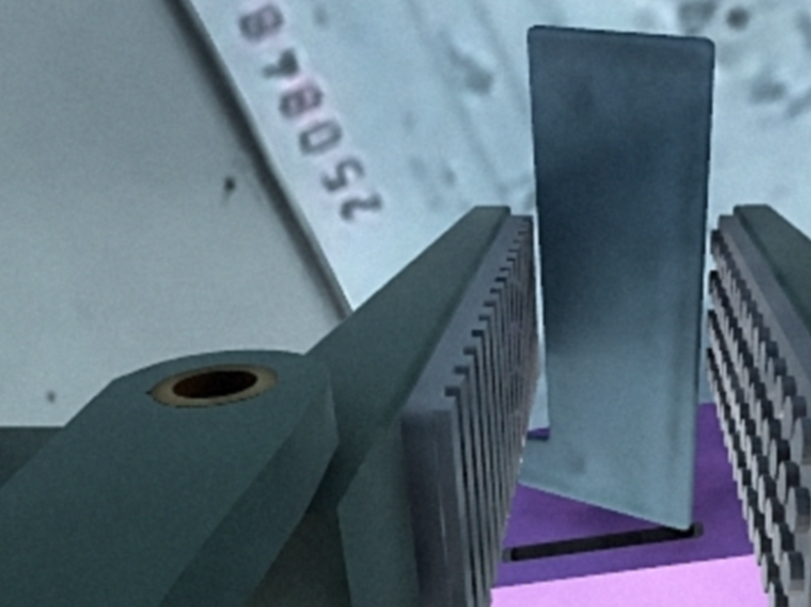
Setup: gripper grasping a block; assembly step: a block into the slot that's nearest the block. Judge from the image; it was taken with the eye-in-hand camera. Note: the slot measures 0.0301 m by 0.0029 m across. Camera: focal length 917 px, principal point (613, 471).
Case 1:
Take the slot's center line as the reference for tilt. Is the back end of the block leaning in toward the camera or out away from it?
away
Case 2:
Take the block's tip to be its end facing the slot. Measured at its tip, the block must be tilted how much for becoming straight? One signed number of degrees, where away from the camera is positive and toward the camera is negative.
+10°
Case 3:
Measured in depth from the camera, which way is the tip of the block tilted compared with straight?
Toward the camera
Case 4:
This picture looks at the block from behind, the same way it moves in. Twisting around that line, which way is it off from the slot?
Clockwise.
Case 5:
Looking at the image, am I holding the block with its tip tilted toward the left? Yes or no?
Yes
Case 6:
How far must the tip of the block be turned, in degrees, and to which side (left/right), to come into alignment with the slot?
16 degrees, right
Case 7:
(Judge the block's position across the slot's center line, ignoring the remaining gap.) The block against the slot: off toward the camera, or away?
toward the camera
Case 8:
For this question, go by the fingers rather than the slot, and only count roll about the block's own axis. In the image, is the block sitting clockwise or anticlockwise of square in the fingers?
clockwise
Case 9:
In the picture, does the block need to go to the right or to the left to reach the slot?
It needs to go to the left.
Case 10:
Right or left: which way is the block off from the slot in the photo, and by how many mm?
Right, 1.7 mm
